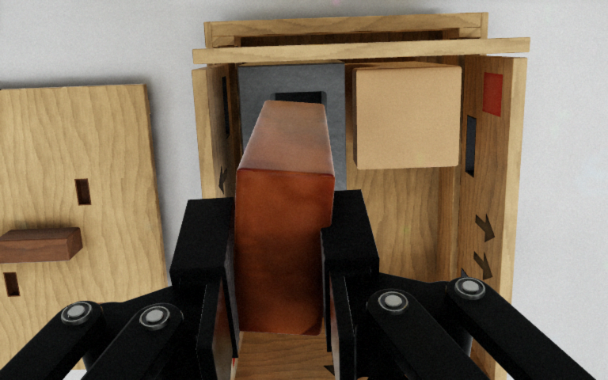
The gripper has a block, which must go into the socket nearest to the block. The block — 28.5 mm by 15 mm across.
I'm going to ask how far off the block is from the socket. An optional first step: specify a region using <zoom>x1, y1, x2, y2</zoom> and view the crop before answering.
<zoom>190, 30, 440, 280</zoom>
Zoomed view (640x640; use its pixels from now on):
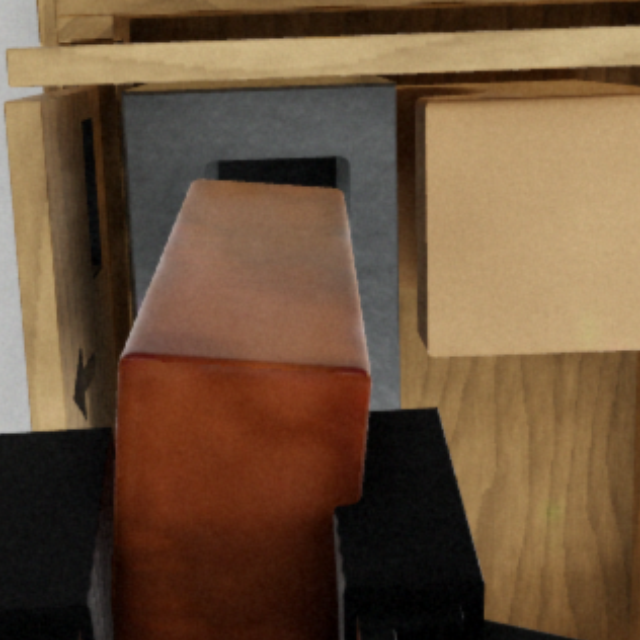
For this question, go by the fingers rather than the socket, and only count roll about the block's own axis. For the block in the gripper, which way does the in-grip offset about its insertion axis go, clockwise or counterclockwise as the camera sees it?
clockwise
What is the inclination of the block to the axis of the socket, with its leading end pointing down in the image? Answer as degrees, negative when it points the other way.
-5
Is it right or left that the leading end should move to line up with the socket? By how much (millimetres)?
right, 2.4 mm
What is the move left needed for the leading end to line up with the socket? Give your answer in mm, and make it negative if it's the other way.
-2.4
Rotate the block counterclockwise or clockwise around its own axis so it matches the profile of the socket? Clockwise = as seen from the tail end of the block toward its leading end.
counterclockwise
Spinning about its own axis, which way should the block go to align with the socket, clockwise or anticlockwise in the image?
It should go anticlockwise.
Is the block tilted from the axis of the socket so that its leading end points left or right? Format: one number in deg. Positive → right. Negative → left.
1
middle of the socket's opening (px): (281, 290)
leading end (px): (259, 322)
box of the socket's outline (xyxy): [204, 156, 355, 419]
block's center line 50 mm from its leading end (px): (238, 525)
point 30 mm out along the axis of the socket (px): (283, 345)
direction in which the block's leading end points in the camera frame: [0.01, -0.33, 0.94]
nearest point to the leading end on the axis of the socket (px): (282, 320)
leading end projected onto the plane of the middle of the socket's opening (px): (260, 292)
